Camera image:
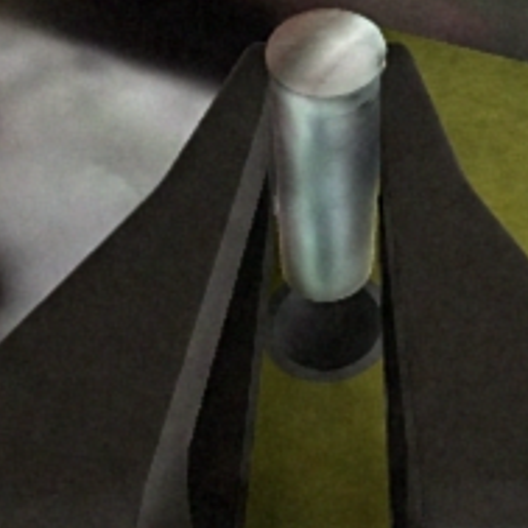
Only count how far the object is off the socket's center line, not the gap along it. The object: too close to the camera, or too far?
Too far
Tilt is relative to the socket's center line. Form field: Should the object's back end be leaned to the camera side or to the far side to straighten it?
The back end should be leaned 3.9° to the far side.
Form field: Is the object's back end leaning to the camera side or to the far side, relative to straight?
The back end leans 3.9° to the camera side.
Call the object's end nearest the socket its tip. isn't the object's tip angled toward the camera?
no
